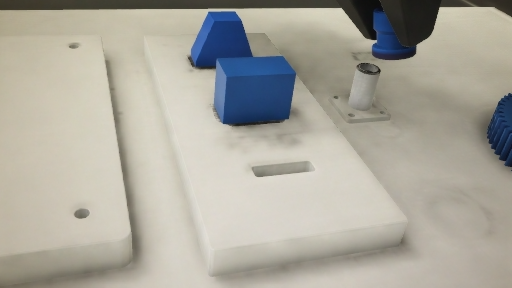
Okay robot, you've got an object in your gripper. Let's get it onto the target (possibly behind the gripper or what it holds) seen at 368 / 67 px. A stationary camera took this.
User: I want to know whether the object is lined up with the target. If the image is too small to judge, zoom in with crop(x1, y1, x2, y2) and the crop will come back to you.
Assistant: crop(350, 20, 450, 120)
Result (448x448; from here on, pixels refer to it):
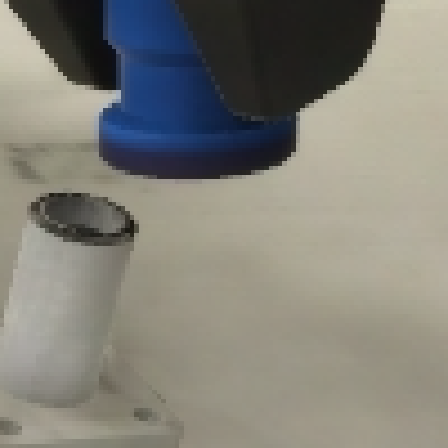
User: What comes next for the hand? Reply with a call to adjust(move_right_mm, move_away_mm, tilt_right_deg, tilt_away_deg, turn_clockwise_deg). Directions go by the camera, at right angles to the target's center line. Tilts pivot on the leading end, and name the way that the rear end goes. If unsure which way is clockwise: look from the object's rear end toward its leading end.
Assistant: adjust(-6.9, 1.0, 13, -6, 0)
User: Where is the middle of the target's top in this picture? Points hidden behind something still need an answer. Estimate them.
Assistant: (84, 214)
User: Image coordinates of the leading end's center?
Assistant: (195, 154)
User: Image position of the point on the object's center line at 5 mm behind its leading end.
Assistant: (197, 87)
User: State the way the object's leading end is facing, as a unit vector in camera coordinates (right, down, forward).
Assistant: [0.09, 0.91, 0.41]
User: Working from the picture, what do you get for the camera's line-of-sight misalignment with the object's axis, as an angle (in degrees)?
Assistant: 74.7°
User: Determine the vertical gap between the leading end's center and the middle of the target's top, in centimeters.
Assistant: 0.70 cm
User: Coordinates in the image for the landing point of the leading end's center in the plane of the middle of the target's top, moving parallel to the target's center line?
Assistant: (172, 239)
